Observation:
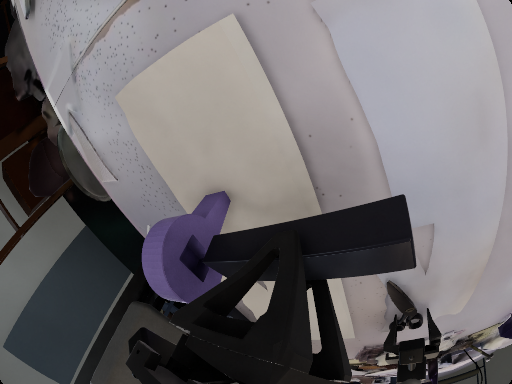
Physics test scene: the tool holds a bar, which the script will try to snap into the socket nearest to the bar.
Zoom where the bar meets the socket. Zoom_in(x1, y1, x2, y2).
zoom_in(110, 130, 340, 360)
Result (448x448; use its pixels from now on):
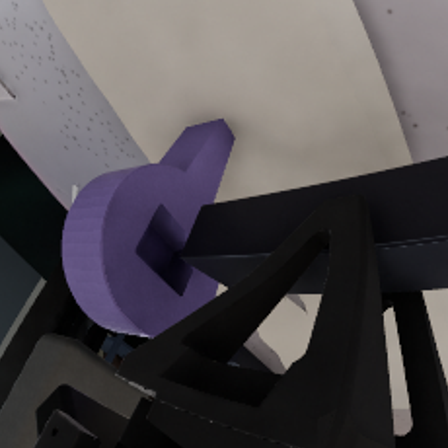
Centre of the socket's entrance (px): [170, 251]
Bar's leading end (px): [217, 249]
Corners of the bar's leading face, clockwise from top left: [200, 203], [252, 242], [234, 293], [177, 258]
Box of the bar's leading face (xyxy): [177, 203, 252, 293]
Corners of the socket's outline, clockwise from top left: [160, 201], [201, 250], [181, 297], [134, 251]
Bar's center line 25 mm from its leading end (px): [258, 247]
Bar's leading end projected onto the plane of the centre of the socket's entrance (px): [181, 251]

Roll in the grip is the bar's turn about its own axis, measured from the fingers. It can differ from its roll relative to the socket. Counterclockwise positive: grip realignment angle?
-8°

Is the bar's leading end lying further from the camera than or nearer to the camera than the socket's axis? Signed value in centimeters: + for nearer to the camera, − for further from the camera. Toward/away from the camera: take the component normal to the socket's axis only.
-0.75

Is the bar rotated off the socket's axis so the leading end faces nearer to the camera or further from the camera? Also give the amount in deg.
14° further

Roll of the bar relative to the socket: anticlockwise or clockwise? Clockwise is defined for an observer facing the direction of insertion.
Anticlockwise

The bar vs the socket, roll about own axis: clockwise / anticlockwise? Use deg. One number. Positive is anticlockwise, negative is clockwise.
+8
